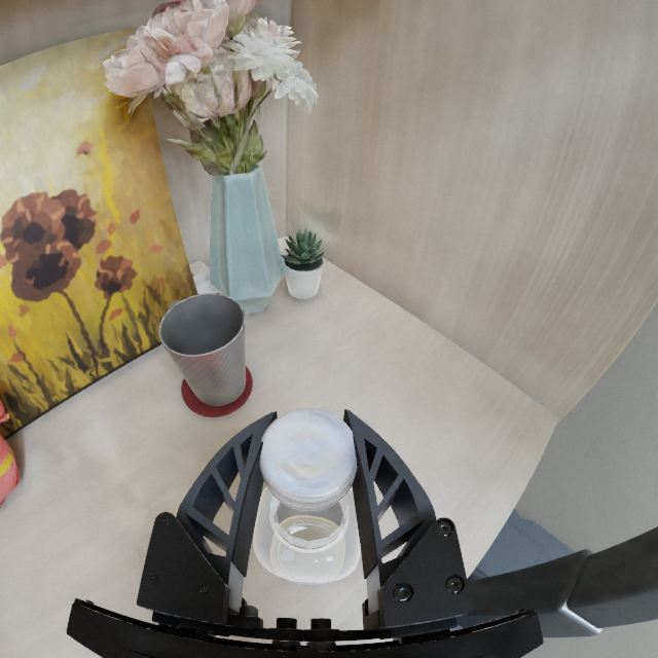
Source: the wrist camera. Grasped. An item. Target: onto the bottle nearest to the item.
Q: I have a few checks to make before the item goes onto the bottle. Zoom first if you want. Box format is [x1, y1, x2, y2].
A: [210, 330, 420, 540]
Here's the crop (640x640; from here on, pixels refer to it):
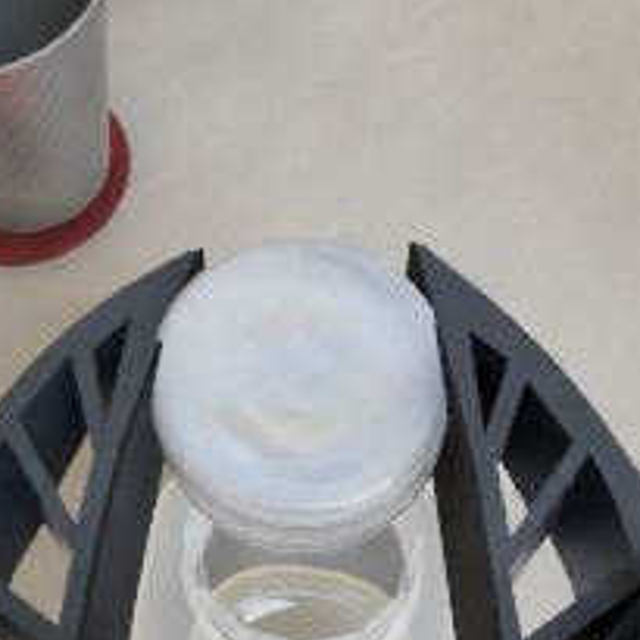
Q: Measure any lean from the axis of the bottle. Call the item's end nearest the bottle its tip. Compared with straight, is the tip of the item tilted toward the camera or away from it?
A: The tip is tilted 6° away from the camera.
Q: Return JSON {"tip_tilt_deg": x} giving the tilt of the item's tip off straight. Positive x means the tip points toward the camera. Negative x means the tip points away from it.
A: {"tip_tilt_deg": -6}
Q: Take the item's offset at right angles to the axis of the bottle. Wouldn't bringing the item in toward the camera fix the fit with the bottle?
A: Yes
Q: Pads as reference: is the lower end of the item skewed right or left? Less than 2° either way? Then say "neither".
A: neither
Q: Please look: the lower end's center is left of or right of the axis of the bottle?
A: left
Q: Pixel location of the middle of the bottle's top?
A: (304, 537)
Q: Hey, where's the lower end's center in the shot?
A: (301, 413)
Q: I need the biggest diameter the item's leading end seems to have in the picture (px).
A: 286 px
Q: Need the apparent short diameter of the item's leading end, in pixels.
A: 268 px
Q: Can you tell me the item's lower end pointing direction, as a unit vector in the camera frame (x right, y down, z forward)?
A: [-0.05, 0.62, 0.78]
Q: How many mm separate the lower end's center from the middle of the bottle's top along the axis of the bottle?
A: Hard to tell when looking along the axis: probably 0 to 16 mm. A look from the side would settle it.
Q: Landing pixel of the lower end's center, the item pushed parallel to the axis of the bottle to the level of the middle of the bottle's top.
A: (300, 438)
